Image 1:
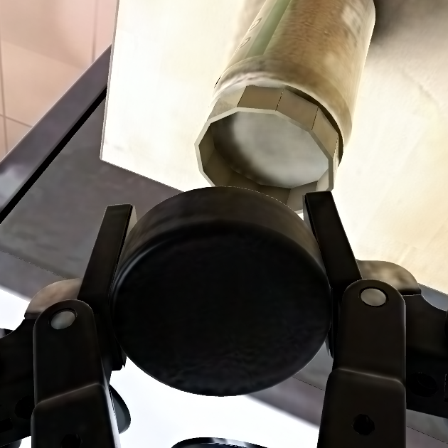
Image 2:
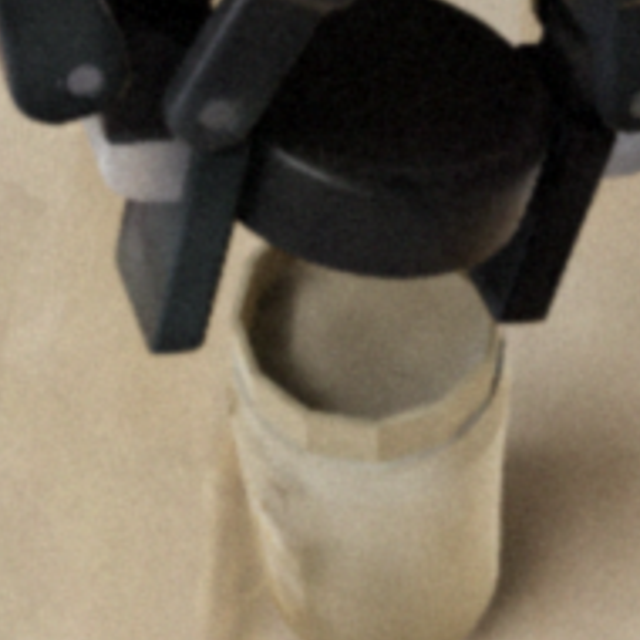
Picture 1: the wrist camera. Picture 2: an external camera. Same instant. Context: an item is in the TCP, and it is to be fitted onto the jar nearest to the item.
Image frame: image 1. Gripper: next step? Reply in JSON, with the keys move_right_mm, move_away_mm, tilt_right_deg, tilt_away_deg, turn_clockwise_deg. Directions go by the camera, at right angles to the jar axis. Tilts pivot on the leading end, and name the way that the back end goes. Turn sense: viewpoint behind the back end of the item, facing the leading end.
{"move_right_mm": 0.6, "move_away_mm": 0.3, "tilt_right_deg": -14, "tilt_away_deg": 18, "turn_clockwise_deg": 0}
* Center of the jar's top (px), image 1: (261, 165)
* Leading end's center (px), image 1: (220, 271)
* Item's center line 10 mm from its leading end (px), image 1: (220, 301)
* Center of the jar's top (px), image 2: (366, 309)
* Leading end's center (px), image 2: (357, 164)
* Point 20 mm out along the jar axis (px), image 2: (364, 240)
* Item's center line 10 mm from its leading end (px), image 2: (373, 107)
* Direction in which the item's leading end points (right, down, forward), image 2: [-0.21, 0.69, 0.70]
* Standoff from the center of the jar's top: 39.1 mm
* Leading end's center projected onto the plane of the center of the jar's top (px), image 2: (362, 307)
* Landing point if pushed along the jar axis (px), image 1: (260, 164)
